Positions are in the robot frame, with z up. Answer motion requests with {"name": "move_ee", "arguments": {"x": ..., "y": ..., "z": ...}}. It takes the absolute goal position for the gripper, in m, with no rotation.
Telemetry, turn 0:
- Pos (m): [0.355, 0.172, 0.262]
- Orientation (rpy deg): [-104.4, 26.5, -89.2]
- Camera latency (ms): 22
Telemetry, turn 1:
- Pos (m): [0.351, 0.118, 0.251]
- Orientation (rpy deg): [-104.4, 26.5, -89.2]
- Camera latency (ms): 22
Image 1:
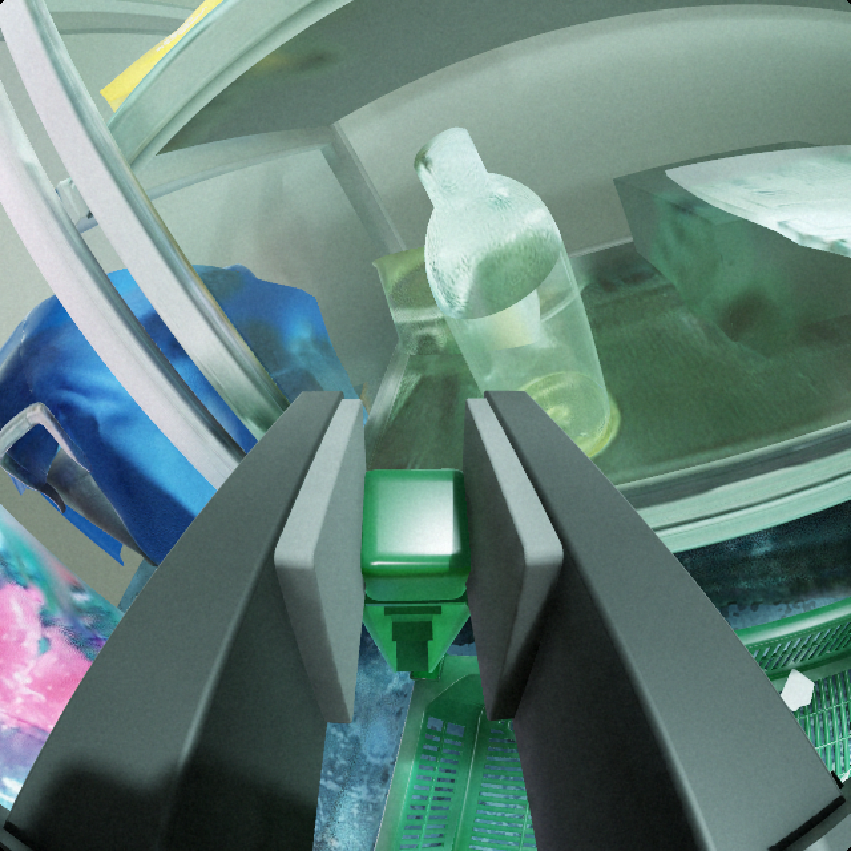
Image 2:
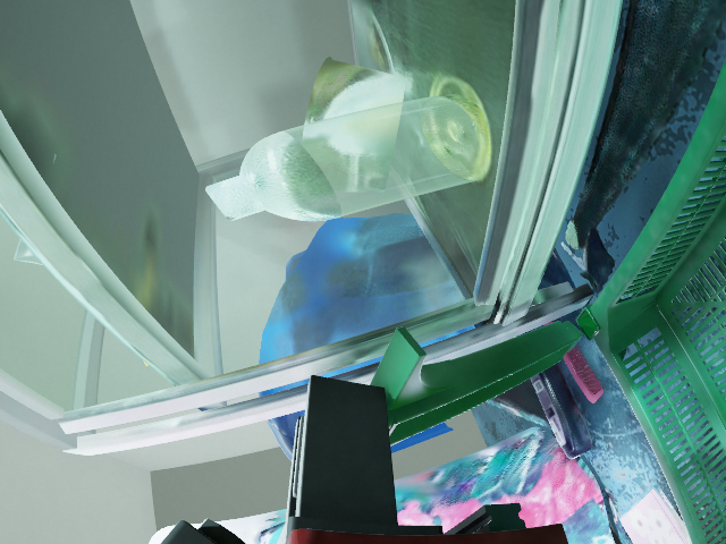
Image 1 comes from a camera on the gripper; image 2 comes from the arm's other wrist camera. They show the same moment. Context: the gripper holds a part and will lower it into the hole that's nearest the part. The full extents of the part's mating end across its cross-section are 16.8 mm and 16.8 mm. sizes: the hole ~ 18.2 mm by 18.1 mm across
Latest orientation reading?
[-104.4, 26.5, -89.2]
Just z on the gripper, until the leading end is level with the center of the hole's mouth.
{"name": "move_ee", "arguments": {"x": 0.351, "y": 0.118, "z": 0.232}}
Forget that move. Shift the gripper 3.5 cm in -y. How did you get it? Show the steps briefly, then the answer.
Now at [0.351, 0.118, 0.251]
Move by [0.000, -0.035, 0.000]
x: 0.351 + 0.000 = 0.351
y: 0.118 - 0.035 = 0.083
z: 0.251 + 0.000 = 0.251
=> {"name": "move_ee", "arguments": {"x": 0.351, "y": 0.083, "z": 0.251}}
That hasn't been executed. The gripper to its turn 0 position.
{"name": "move_ee", "arguments": {"x": 0.355, "y": 0.172, "z": 0.262}}
